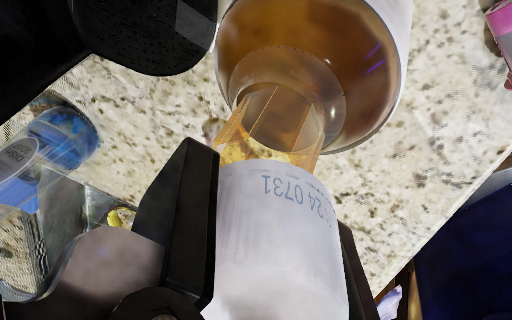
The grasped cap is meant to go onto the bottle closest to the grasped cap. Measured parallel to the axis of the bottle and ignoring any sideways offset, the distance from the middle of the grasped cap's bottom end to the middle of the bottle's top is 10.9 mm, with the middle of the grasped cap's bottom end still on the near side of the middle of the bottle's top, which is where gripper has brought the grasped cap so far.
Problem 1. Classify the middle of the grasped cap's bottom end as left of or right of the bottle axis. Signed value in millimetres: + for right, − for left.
5.4

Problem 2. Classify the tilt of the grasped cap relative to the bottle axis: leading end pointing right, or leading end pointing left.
Left

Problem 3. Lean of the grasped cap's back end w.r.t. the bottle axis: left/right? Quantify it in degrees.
13.3° right

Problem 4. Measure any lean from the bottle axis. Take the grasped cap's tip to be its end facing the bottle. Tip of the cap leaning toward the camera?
No
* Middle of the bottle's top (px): (253, 178)
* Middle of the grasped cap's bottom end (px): (262, 216)
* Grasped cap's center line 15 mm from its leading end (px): (257, 275)
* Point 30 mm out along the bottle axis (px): (199, 282)
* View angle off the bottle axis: 43.6°
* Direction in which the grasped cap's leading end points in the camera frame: [0.07, -0.60, 0.80]
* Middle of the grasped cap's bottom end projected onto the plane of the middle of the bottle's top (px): (276, 184)
